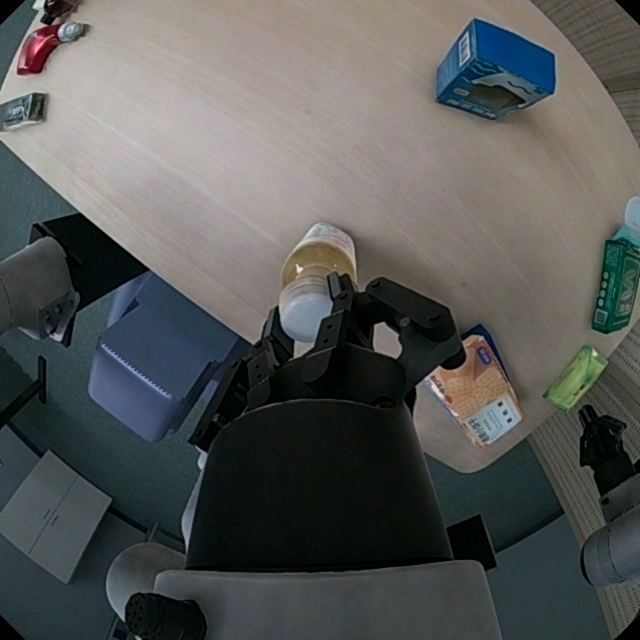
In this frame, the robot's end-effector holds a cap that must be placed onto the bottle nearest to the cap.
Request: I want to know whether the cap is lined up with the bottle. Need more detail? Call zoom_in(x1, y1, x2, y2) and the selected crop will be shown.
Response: zoom_in(260, 240, 370, 350)
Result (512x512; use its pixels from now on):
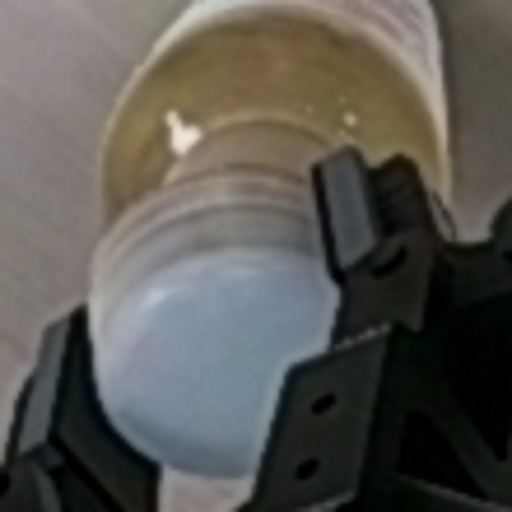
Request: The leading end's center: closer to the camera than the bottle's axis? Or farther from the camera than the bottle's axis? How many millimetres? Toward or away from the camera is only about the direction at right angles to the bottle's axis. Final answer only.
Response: 0 mm
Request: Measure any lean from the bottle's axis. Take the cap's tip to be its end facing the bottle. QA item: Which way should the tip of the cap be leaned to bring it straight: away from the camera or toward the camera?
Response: The tip should be leaned 12° away from the camera.
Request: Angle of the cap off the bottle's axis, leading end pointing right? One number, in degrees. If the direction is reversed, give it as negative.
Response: -14
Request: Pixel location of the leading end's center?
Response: (228, 288)
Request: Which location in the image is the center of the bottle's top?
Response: (250, 275)
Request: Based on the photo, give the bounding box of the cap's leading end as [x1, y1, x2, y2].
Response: [87, 167, 368, 395]
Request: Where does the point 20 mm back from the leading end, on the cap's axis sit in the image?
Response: (243, 376)
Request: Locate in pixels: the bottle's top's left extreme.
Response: (135, 246)
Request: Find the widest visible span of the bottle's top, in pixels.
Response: 235 px
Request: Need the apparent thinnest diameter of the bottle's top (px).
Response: 217 px
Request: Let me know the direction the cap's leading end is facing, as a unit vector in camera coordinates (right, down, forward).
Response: [-0.13, -0.64, 0.76]
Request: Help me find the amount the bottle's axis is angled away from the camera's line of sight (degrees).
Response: 22°
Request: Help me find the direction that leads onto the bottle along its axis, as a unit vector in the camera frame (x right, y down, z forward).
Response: [0.07, -0.42, 0.90]
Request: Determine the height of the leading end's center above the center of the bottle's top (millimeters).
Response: 7 mm
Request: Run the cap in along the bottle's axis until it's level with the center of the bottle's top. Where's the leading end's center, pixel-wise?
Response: (233, 271)
